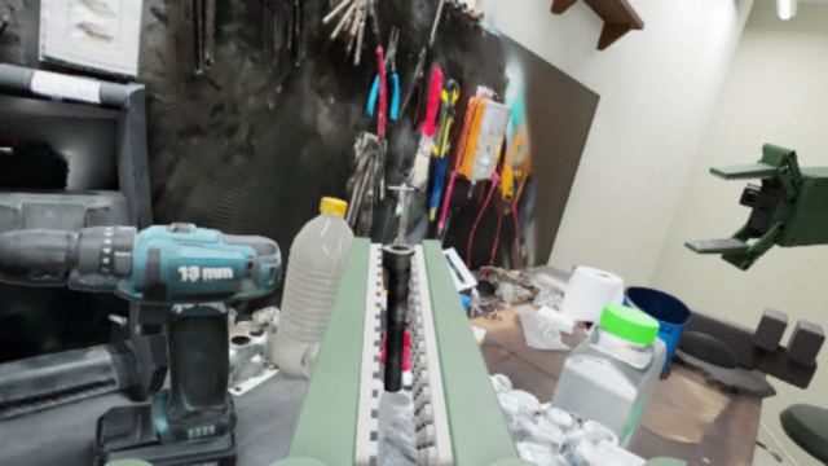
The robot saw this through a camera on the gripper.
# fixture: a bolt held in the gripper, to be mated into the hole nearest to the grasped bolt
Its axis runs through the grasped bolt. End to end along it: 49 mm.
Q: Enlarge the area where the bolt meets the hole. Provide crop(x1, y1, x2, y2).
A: crop(350, 320, 480, 450)
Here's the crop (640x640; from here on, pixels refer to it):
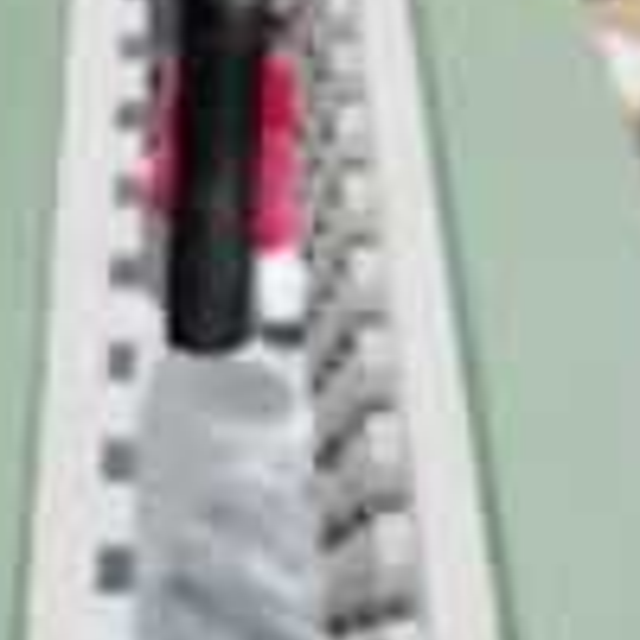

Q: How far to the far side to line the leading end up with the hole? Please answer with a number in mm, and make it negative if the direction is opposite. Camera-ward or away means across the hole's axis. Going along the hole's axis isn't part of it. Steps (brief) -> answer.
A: Leading end at [205, 344], hole at [240, 385]
Gap along the axis ≈ 1.1 mm
Pushed straight in, it lands at [201, 360]
Its miss has a component of 14.0 px to the far side
Scale that way ≈ 8.94 px/mm
Offset = 14.0 / 8.94 = 1.6 mm
Answer: -1.6

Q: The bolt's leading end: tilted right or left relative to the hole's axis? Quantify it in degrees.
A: right, 8°

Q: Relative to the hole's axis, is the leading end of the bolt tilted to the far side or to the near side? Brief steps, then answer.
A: If it were straight, the bolt would be seen about 59° from end-on
It's seen about 47° from end-on
Its tail end leans 59 - 47 = 12° to the near side, so its leading end points to the far side
Answer: far side
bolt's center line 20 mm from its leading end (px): [220, 86]
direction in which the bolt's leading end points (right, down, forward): [-0.06, 0.91, 0.42]
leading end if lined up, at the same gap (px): [245, 369]
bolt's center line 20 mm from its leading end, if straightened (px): [278, 59]
